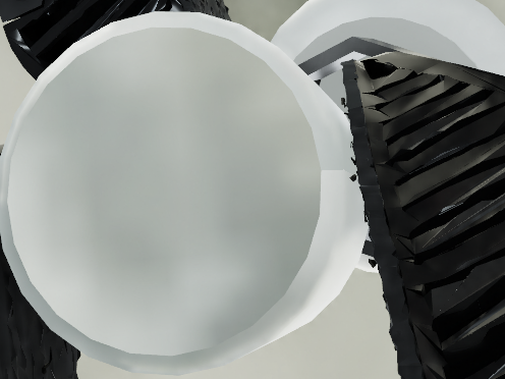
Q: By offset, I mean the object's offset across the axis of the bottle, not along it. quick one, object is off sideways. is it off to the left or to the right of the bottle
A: to the left

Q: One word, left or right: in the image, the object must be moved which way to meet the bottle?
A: right

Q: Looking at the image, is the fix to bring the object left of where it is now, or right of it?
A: The fix is to bring it right.

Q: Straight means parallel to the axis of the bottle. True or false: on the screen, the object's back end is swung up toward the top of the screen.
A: True

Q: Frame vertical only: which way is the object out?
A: Toward the bottom

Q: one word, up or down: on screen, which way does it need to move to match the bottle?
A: up

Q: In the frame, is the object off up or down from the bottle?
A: down
